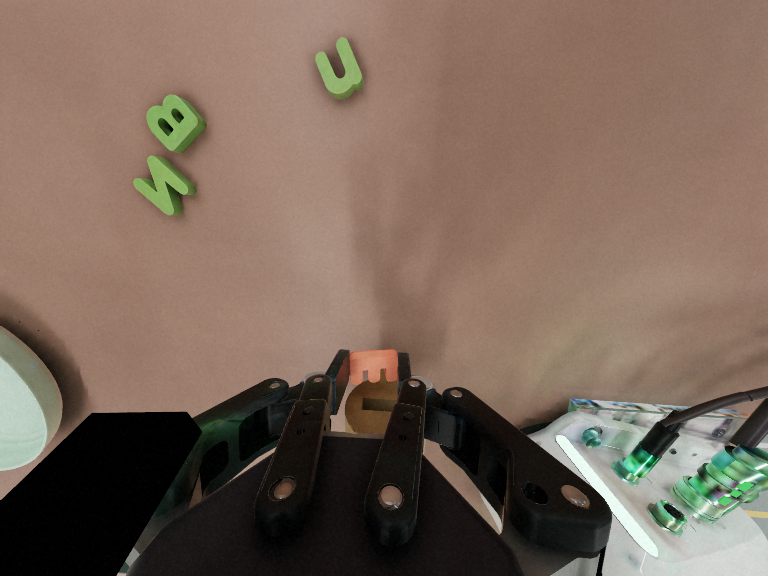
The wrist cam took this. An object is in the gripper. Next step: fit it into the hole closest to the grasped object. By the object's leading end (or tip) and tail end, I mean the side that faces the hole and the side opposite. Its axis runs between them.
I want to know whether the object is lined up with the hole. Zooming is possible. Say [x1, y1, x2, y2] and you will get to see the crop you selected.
[300, 340, 440, 480]
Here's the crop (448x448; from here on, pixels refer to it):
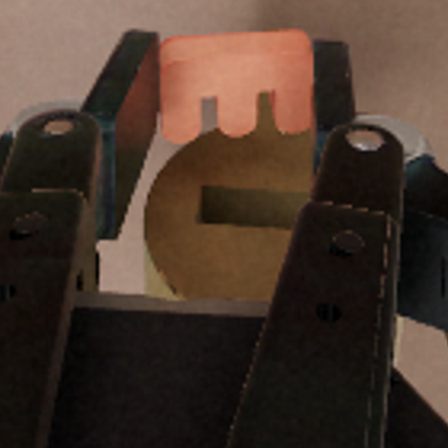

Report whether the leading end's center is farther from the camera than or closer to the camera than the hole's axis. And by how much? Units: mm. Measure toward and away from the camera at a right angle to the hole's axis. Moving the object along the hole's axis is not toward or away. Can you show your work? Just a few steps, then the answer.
Leading end at [235, 126], hole at [279, 209]
Gap along the axis ≈ 12.6 mm
Pushed straight in, it lands at [233, 173]
Its miss has a component of 32.4 px farther from the camera
Scale that way ≈ 3.67 px/mm
Offset = 32.4 / 3.67 = 8.8 mm
So: farther, 8.8 mm

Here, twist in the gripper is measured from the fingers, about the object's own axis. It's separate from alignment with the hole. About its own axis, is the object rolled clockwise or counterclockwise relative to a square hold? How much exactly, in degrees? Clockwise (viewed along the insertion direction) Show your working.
Across its leading end, its midline runs from [164, 131] to [304, 120]
Square in the fingers, that would run from [165, 121] to [306, 130]
So it's rolled about 11° counterclockwise
So: counterclockwise, 11°

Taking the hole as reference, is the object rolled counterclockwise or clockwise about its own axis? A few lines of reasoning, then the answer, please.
Across its leading end, its midline runs from [164, 131] to [304, 120]
Matched to the hole, that would run from [165, 121] to [306, 130]
So it's rolled about 11° counterclockwise
So: counterclockwise
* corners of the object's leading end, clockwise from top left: [164, 118], [301, 108], [308, 134], [165, 145]
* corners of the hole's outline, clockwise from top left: [201, 185], [359, 196], [363, 234], [195, 222]
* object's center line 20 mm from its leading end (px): [238, 46]
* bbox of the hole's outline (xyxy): [195, 185, 363, 234]
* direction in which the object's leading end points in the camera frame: [-0.05, 0.94, 0.34]
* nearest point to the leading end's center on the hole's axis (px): [283, 160]
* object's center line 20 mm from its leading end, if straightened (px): [239, 45]
